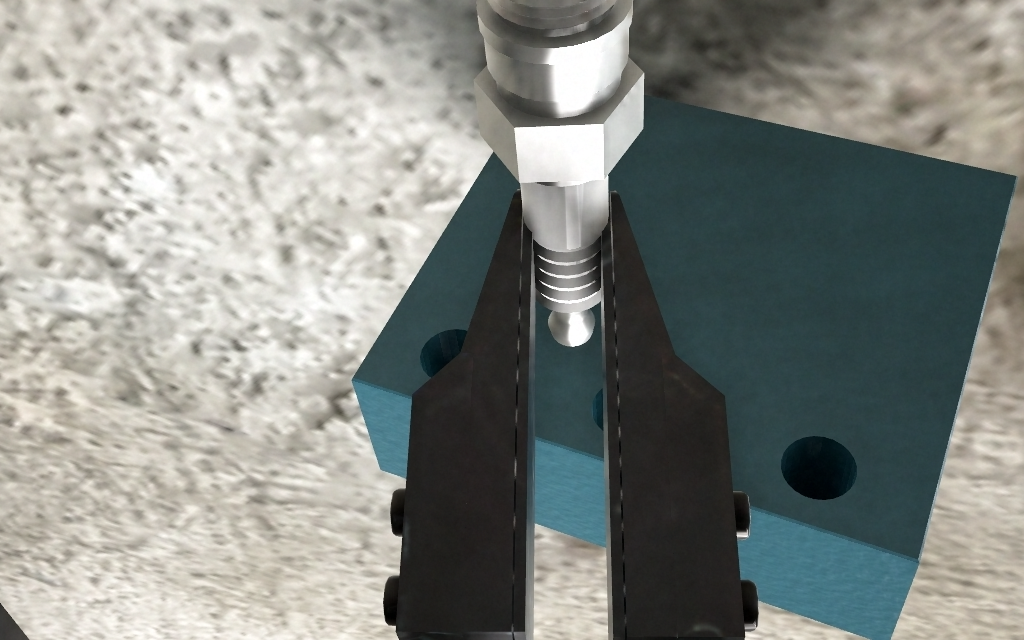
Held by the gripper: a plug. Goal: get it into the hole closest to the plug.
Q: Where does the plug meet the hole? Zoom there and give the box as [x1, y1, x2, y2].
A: [330, 80, 890, 640]
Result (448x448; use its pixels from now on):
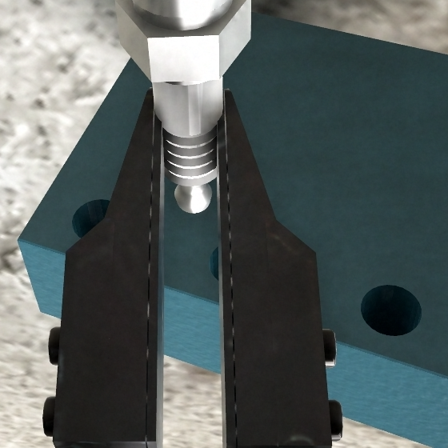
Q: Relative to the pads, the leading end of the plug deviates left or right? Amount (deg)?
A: right, 2 degrees
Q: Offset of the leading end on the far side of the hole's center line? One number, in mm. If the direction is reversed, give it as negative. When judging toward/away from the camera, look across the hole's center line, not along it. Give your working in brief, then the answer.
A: Leading end at [193, 200], hole at [237, 262]
Gap along the axis ≈ 27.4 mm
Pushed straight in, it lands at [200, 288]
Its miss has a component of 23.6 px towards the camera
Scale that way ≈ 4.3 px/mm
Offset = 23.6 / 4.3 = 5.5 mm
Answer: -5.5
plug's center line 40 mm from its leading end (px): [183, 19]
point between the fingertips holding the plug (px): [189, 88]
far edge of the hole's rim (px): [236, 239]
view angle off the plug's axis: 39 degrees
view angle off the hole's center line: 34 degrees
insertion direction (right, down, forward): [0.09, 0.62, 0.78]
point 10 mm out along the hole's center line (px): [236, 232]
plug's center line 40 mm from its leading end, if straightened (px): [180, 21]
